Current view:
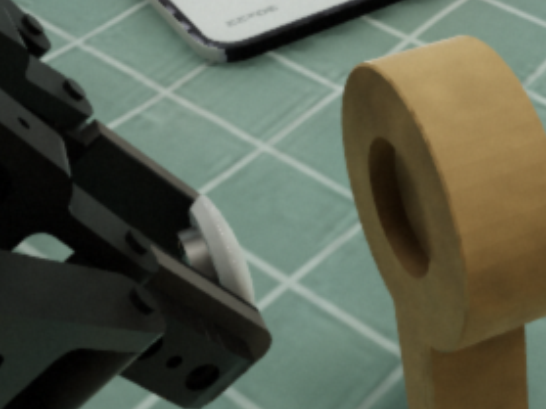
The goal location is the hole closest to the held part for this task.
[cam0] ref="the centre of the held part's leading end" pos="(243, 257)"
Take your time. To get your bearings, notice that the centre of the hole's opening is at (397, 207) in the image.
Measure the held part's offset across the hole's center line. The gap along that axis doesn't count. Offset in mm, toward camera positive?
4.0 mm
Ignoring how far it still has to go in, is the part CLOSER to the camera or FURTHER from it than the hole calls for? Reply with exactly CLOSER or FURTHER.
CLOSER
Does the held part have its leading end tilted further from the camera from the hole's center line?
no
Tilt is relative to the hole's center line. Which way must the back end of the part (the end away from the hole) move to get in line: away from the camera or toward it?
Toward it
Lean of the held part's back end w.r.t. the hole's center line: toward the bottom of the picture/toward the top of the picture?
down
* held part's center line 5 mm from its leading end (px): (219, 267)
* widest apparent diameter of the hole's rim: 148 px
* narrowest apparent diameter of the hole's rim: 45 px
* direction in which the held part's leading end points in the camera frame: [0.89, -0.32, 0.31]
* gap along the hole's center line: 35.7 mm
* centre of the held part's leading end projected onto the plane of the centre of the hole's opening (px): (403, 205)
